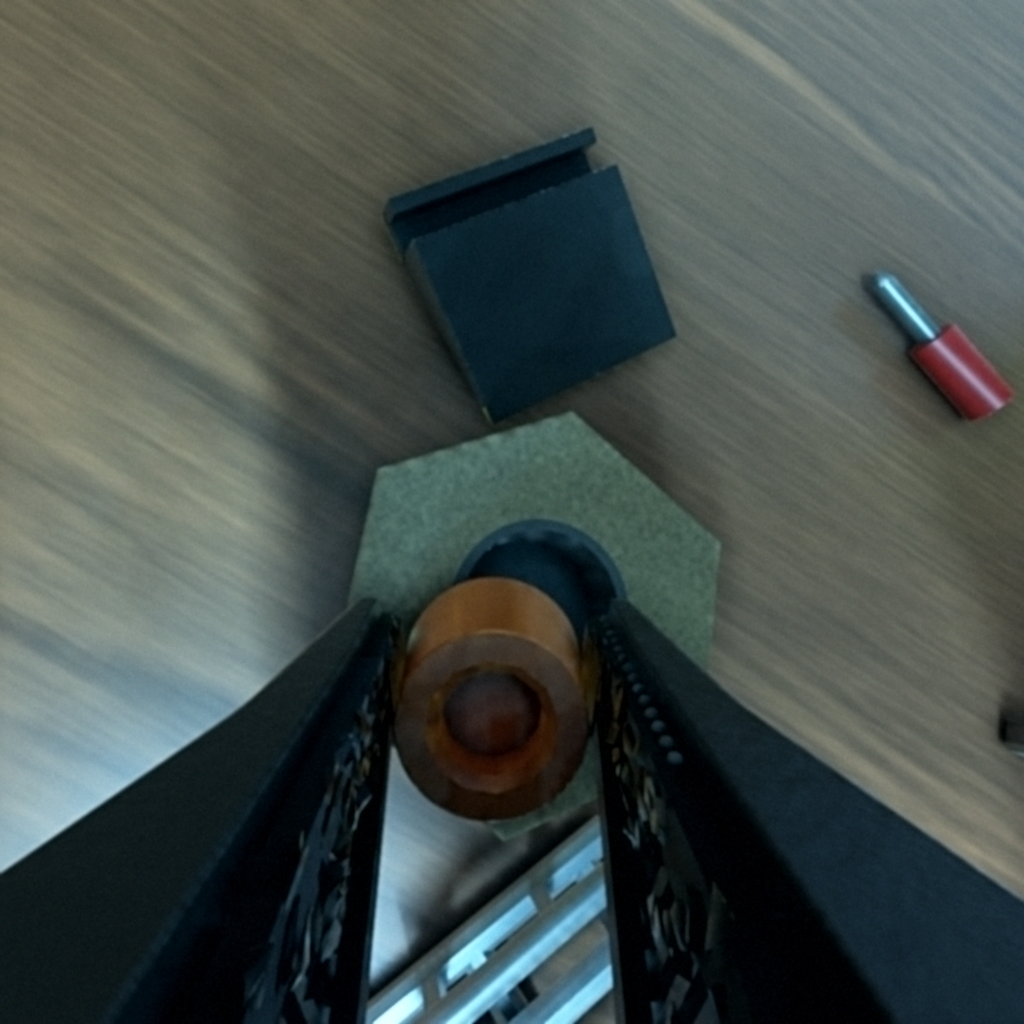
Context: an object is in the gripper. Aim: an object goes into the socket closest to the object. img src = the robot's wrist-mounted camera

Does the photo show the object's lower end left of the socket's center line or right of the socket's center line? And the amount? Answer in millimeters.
Left, 10.4 mm
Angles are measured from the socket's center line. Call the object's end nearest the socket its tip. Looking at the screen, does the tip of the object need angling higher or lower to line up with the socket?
Lower
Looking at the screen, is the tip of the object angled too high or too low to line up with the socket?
Too high
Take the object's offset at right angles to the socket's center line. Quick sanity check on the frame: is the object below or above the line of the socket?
Below
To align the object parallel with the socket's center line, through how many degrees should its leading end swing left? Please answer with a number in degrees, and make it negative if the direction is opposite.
9.5
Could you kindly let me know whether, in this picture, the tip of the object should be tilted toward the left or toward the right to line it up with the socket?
The tip should be tilted toward the left.
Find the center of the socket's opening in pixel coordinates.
(541, 610)
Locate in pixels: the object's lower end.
(493, 663)
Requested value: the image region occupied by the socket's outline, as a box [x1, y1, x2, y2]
[460, 530, 618, 694]
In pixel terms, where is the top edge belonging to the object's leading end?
(493, 577)
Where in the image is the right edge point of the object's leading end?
(579, 666)
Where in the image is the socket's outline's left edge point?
(460, 609)
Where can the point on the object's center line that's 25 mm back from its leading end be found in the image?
(492, 718)
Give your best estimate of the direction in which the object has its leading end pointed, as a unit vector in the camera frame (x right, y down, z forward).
[-0.03, -0.04, 1.00]
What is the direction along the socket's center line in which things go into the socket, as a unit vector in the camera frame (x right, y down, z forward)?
[-0.20, 0.18, 0.96]
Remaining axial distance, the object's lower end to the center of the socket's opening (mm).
Unclear when looking along the axis: roughly 2 to 14 mm. A look from the side would help.
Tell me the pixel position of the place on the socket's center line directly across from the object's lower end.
(551, 609)
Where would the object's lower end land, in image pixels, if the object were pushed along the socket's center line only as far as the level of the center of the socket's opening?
(486, 661)
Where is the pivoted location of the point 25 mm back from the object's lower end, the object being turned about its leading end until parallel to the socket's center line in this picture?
(524, 674)
